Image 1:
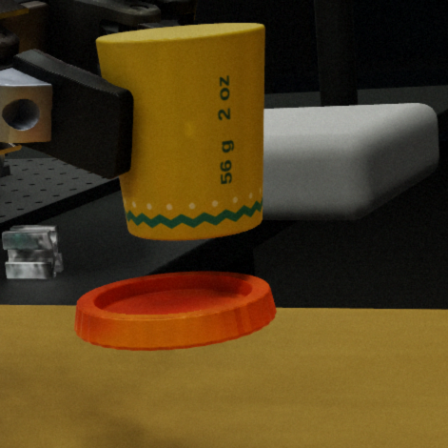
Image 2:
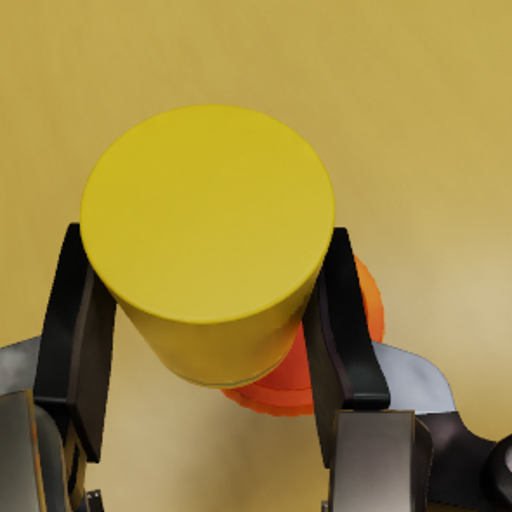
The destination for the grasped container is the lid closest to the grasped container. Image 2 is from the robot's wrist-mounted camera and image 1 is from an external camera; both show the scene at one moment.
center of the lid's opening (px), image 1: (172, 293)
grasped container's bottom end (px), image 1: (195, 225)
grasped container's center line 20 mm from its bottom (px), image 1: (189, 147)
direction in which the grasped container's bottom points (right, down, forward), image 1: [0.08, 0.97, 0.25]
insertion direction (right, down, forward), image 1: [0.09, 0.97, 0.22]
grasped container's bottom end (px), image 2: (221, 316)
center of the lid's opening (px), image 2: (288, 313)
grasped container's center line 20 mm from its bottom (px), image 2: (216, 278)
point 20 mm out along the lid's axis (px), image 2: (290, 281)
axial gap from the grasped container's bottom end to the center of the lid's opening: 14 mm
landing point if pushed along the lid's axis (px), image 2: (225, 336)
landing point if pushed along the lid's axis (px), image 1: (199, 277)

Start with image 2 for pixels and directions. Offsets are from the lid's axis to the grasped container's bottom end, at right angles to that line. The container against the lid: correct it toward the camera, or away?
away

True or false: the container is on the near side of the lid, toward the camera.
True

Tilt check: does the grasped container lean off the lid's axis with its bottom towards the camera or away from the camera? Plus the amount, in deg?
1.3 deg towards

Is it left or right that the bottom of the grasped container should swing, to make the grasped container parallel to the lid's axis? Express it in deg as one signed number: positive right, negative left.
1.0

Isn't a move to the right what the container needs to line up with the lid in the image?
Yes

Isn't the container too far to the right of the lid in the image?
No

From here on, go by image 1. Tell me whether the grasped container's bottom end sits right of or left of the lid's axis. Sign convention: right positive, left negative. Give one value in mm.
7

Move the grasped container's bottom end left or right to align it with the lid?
left
